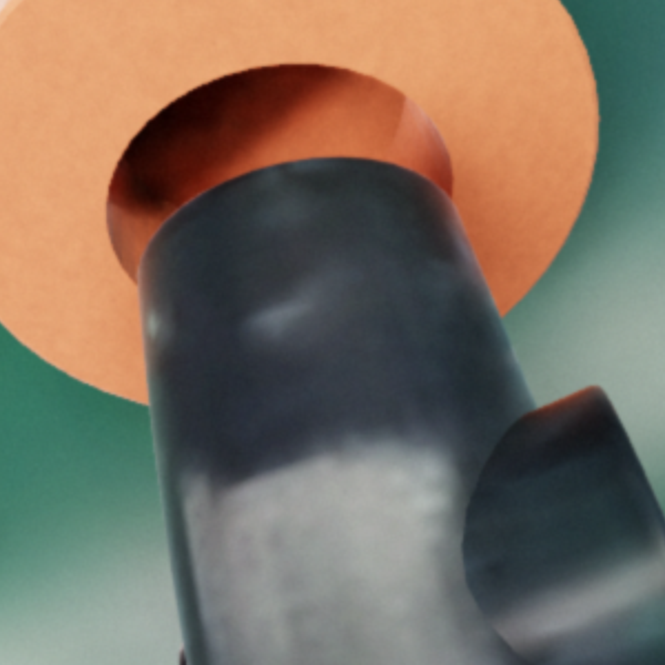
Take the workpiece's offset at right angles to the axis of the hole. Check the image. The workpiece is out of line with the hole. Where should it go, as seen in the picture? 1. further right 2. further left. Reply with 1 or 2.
2

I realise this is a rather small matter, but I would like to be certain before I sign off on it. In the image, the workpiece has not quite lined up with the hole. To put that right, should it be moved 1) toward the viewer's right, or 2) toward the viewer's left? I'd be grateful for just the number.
2

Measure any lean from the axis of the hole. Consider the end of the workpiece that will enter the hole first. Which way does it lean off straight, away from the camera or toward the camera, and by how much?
Toward the camera, 10.5°

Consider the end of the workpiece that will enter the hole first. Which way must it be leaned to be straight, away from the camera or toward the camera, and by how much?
Away from the camera, 10.5°

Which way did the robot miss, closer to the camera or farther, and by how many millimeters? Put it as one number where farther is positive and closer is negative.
+2.5 mm

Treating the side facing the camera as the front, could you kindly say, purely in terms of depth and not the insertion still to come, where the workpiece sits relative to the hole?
Behind it

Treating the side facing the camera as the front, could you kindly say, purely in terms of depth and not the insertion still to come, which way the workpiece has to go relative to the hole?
Toward the front
